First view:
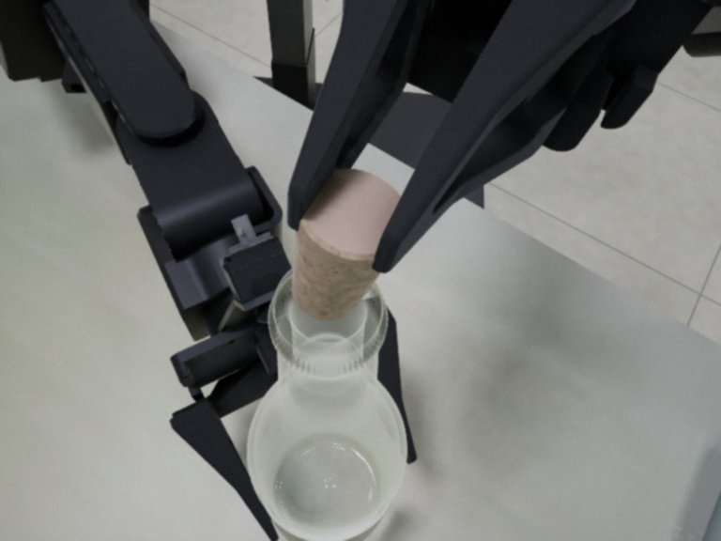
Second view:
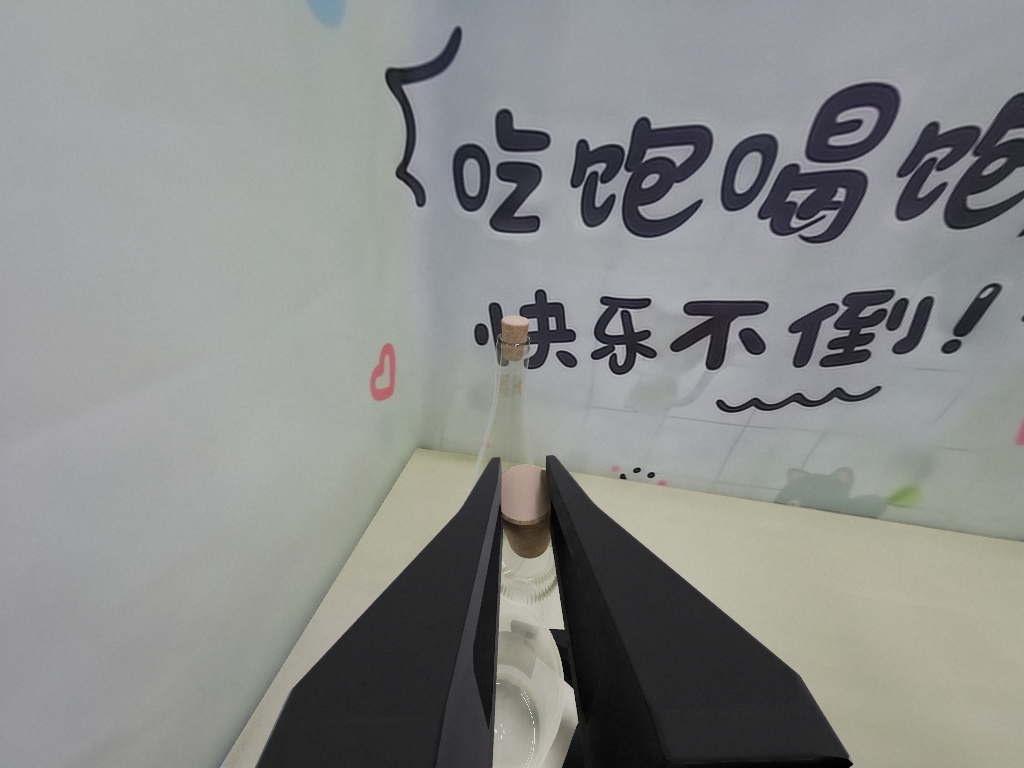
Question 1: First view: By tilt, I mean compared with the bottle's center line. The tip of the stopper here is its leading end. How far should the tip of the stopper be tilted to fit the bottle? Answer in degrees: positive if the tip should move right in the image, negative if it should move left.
+10.5°

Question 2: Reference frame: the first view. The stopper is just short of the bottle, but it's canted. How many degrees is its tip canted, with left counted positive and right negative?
+10.5°

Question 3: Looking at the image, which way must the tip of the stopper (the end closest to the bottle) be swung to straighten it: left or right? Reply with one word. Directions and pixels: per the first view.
right

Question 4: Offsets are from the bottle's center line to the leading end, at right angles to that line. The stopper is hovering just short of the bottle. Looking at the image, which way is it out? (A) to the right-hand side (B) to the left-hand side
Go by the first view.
B

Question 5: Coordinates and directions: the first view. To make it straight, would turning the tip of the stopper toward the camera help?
No

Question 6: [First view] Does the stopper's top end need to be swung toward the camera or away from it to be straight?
The top end needs to be swung toward the camera.

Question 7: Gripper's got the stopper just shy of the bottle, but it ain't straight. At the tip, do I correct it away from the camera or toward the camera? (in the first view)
Away
